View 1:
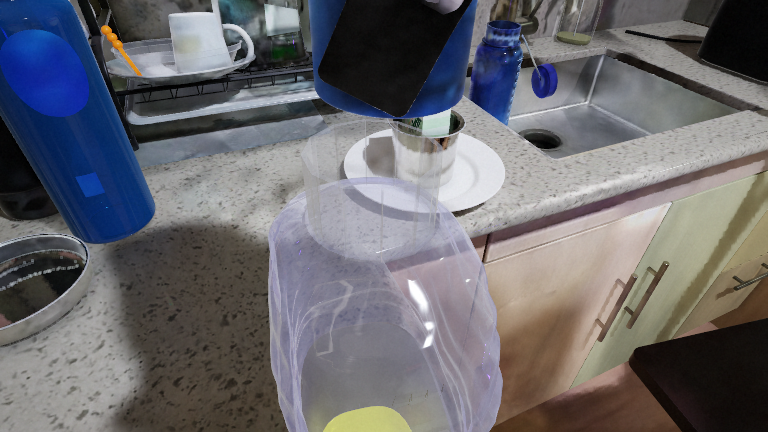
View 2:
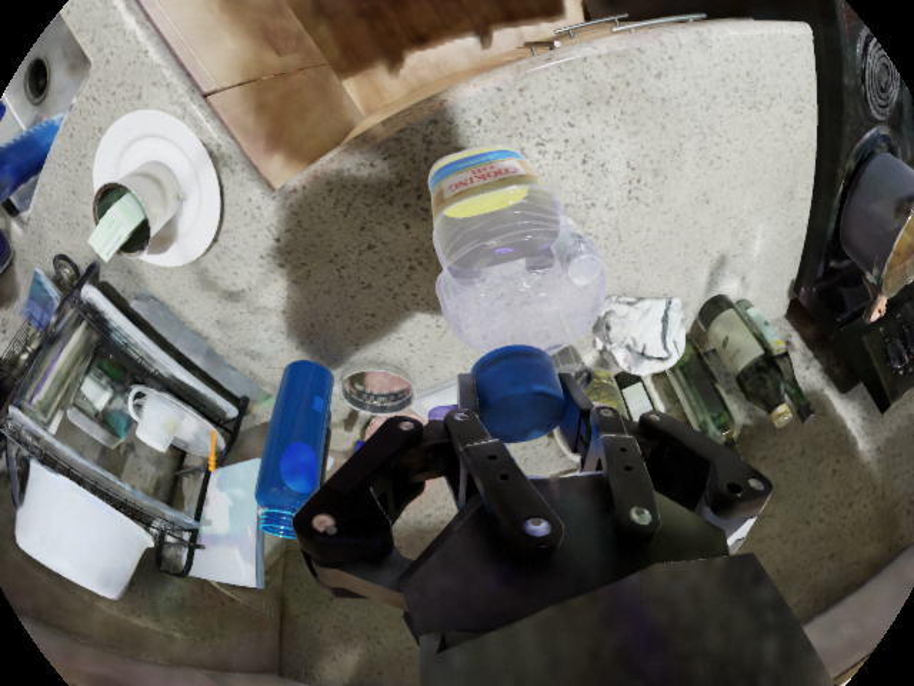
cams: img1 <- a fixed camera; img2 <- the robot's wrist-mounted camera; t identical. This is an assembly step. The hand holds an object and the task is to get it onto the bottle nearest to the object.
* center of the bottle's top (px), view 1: [373, 150]
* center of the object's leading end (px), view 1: [389, 90]
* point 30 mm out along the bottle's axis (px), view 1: [373, 25]
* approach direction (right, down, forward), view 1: [-0.02, 0.78, 0.63]
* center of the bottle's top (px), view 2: [550, 364]
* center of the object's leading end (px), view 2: [511, 373]
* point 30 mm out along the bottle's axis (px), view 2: [565, 413]
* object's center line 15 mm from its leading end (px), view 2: [516, 399]
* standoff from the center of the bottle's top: 0.70 cm
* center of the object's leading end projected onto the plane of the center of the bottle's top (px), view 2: [509, 362]
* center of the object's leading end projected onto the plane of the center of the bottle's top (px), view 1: [388, 113]
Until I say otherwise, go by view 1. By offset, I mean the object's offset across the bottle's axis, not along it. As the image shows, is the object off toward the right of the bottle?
Yes
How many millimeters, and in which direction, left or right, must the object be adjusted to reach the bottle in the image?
4.0 mm, left
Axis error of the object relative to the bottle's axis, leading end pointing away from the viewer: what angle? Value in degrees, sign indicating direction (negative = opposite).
-1
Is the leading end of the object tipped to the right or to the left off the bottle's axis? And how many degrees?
1° left
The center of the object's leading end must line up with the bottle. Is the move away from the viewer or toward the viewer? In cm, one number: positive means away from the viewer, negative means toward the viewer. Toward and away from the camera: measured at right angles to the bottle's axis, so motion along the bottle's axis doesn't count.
-2.17
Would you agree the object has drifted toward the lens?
No
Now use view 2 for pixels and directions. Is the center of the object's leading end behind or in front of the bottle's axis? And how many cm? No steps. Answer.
1.01 cm in front
